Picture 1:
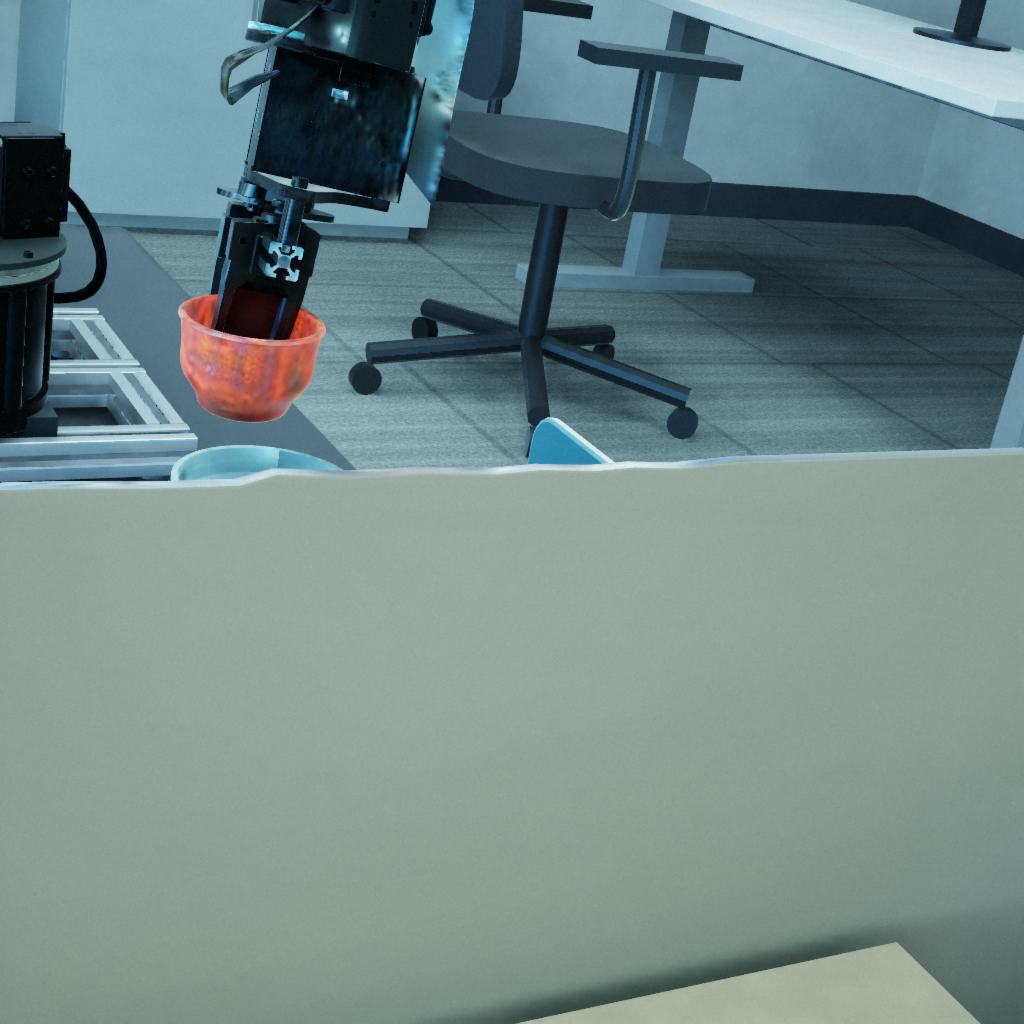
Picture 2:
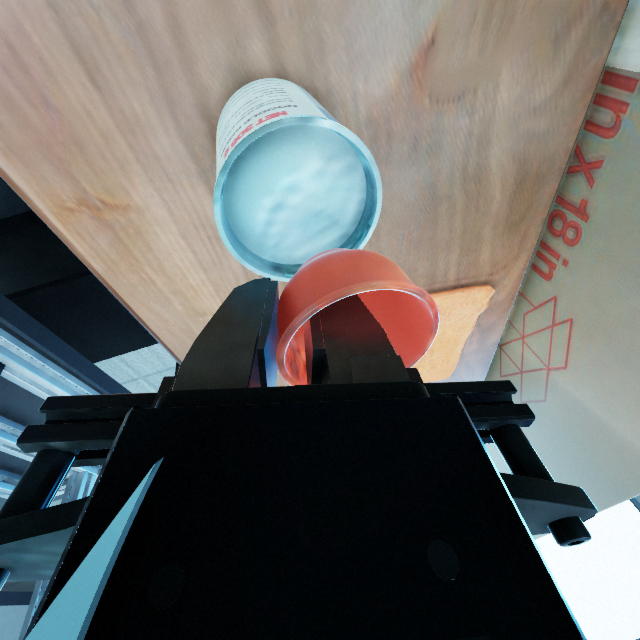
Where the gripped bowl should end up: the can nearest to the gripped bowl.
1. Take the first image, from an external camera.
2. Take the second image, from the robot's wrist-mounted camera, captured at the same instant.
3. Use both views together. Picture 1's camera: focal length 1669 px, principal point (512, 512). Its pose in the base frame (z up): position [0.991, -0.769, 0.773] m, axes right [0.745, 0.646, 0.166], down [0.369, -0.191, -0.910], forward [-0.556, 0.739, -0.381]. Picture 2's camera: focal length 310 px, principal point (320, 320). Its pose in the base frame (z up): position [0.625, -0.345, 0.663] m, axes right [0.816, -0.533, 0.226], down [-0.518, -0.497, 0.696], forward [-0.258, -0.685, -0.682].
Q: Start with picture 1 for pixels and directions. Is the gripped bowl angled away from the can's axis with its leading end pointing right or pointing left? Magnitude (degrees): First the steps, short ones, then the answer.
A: Leading end at (241, 409)
30 mm back along its center line: (252, 322)
If it were straight, that would be at (251, 322)
The difference has a component of 0.8 px right
At about 3.15 px/mm, that's 0.8 / 3.15 = 0.3 mm
Its rear end leans asin(0.3 / 30) = 1° that way, so its leading end points left
So: 1° left
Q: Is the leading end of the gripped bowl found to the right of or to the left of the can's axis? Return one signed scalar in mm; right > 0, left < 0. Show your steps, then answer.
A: Leading end at (241, 409), can at (267, 480)
Gap along the axis ≈ 27.1 mm
Pushed straight in, it lands at (233, 484)
Its miss has a component of 32.9 px left
Scale that way ≈ 3.0 px/mm
Offset = 32.9 / 3.0 = 11.0 mm
So: -11.0
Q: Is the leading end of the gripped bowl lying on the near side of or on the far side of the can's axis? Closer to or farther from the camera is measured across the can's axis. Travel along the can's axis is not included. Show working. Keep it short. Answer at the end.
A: Picture 1: leading end at (241, 409), can at (267, 480)
Picture 2: leading end at (331, 281), can at (302, 215)
Let g be the gap along the axis, d the offset away from picture 1's camera, and s the offset to the right in picture 1
s ≈ -11.0 mm
In picture 1 it looks 22.4 mm out along the axis: 0.92 g + 0.38 d = 22.4
In picture 2 it looks 0.8 mm across the axis (right is positive): -0.88 d + 0.48 s = 0.8
Solving: g = 27.2 mm, d = -6.9 mm
So: Near side
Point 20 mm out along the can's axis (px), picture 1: (273, 425)
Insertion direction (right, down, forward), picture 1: [-0.17, 0.91, 0.38]
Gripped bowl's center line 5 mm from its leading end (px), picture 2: (335, 290)
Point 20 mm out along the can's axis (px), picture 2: (313, 242)
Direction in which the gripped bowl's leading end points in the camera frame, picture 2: [-0.23, -0.69, 0.69]
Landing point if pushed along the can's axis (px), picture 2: (315, 241)
